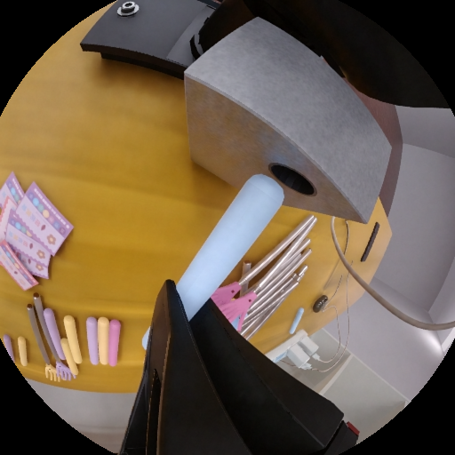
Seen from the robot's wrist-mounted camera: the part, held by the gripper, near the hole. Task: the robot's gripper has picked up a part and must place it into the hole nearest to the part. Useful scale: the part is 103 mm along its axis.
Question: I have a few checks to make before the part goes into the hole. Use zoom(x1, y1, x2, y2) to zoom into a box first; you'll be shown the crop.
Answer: zoom(140, 40, 400, 300)
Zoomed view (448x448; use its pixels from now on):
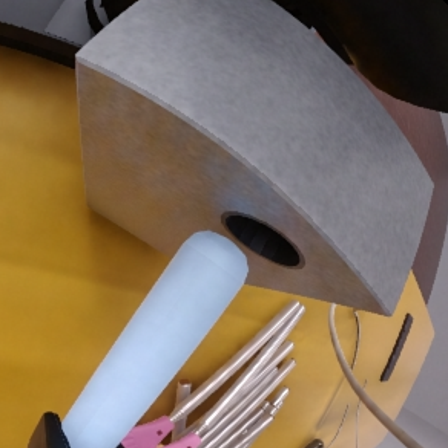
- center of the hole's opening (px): (262, 241)

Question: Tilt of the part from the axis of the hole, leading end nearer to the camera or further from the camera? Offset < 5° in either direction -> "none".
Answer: nearer

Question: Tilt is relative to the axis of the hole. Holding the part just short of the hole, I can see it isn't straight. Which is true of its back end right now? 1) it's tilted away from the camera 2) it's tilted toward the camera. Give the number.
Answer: 1
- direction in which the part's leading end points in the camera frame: [0.56, -0.79, -0.24]

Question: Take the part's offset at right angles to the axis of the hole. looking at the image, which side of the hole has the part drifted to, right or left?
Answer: left

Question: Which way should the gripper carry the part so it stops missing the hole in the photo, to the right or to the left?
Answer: It should carry it to the right.

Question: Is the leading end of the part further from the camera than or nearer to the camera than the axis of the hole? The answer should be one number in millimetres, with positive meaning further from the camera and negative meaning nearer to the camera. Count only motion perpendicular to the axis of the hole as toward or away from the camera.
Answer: -1
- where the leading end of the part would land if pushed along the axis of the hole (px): (238, 225)
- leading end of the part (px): (229, 241)

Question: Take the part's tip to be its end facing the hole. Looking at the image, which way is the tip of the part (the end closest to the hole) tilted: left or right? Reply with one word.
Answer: right

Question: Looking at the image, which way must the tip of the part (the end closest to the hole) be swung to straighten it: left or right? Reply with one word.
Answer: left
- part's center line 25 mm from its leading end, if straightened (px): (158, 356)
